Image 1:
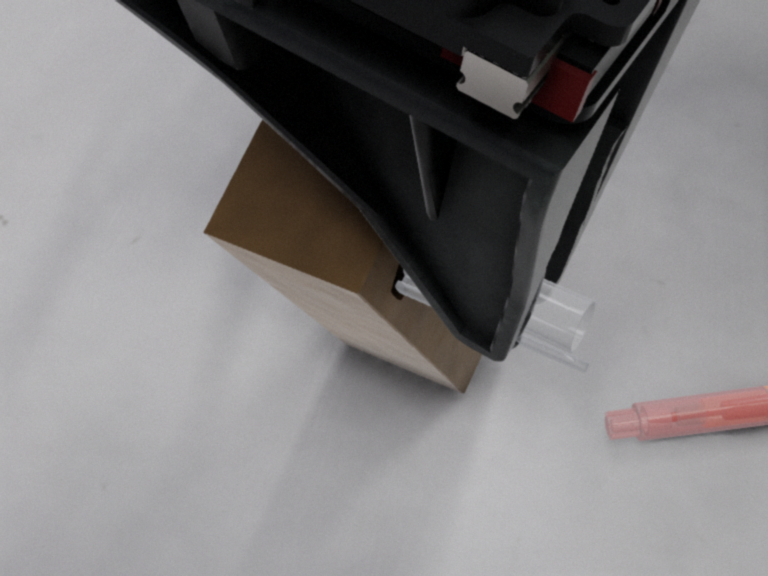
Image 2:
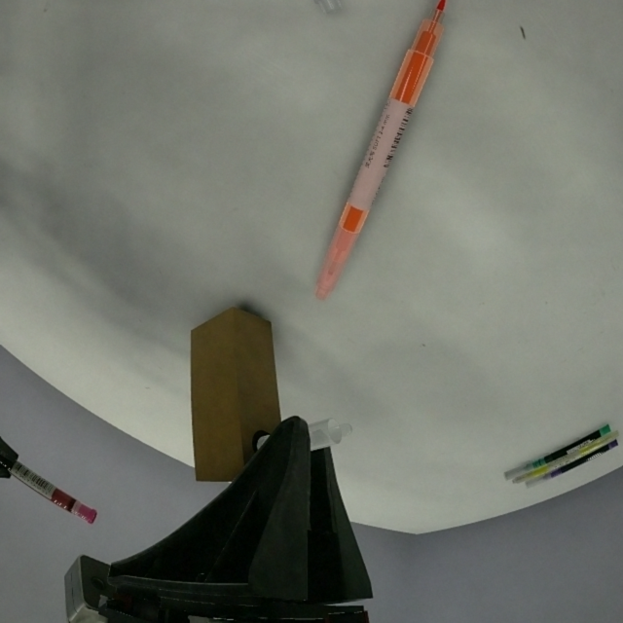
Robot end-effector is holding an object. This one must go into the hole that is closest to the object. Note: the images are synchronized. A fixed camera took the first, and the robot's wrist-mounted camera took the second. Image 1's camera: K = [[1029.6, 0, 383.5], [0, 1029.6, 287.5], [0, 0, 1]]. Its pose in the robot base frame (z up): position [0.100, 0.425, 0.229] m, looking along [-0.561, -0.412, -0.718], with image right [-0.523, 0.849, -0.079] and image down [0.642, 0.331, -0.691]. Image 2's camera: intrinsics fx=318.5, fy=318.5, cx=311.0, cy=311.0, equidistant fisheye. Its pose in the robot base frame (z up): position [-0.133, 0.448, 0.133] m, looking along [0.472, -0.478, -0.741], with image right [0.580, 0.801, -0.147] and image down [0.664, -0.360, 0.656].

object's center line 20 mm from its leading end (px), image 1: [494, 296]
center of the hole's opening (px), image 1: [413, 259]
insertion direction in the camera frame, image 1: [-0.85, -0.33, 0.41]
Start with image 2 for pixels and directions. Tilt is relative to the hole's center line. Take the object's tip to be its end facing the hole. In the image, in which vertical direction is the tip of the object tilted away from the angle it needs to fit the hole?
Down
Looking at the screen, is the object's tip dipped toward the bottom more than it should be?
Yes
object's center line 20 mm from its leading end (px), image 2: [300, 440]
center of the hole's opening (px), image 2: [265, 444]
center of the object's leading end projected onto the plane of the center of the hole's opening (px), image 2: [266, 448]
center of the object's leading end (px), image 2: [267, 448]
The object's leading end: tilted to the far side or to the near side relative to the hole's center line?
near side
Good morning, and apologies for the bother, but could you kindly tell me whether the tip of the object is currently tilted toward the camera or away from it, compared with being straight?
Toward
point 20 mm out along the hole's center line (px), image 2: [297, 439]
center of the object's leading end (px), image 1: [413, 259]
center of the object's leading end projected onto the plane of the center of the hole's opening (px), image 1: [409, 258]
